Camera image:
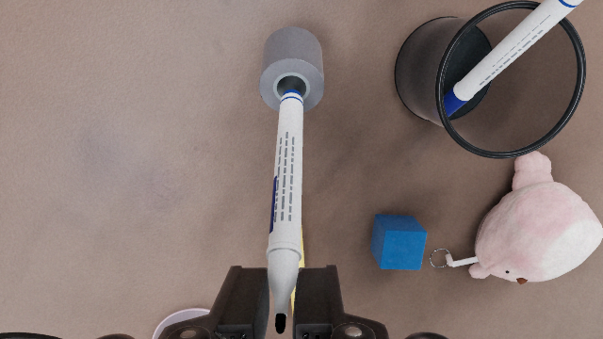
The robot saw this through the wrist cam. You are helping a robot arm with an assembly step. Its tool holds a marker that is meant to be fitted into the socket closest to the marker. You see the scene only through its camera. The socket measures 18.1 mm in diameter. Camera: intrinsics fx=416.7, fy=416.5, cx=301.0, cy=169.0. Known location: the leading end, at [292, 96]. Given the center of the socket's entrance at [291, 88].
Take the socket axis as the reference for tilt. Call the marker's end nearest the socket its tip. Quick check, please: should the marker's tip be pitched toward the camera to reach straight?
No
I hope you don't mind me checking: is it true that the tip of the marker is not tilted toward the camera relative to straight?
No
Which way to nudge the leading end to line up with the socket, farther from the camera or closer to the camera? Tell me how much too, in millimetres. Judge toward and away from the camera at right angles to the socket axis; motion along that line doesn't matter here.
0.2 mm closer
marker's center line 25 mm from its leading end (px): [290, 124]
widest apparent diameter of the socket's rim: 30 px
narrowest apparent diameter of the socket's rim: 25 px
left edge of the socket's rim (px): [276, 88]
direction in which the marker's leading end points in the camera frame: [0.02, -0.74, 0.67]
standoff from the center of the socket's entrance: 8.1 mm
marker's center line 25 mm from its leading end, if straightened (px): [291, 122]
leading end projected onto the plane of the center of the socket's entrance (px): [292, 88]
